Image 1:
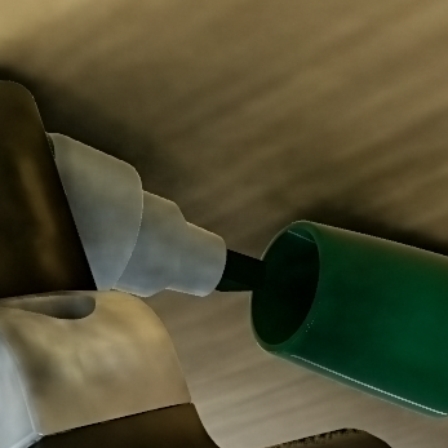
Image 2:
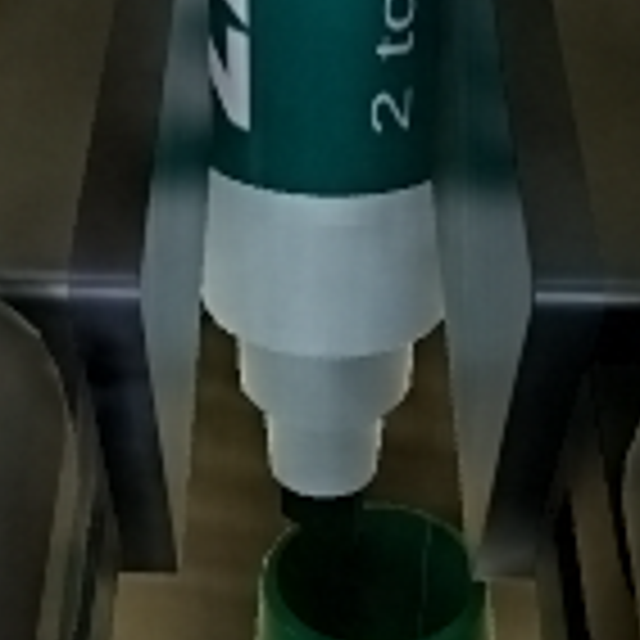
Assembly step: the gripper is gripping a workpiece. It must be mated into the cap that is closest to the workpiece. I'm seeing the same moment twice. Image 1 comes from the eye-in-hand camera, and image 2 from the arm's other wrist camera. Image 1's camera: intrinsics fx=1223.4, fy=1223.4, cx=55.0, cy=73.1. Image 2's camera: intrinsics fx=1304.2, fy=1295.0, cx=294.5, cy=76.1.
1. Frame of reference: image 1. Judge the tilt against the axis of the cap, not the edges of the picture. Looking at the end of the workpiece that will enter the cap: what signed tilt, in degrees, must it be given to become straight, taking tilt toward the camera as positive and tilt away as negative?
2°

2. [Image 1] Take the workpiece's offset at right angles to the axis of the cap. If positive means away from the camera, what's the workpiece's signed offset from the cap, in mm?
+3 mm

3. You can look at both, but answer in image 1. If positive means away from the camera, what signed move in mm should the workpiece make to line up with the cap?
-3 mm
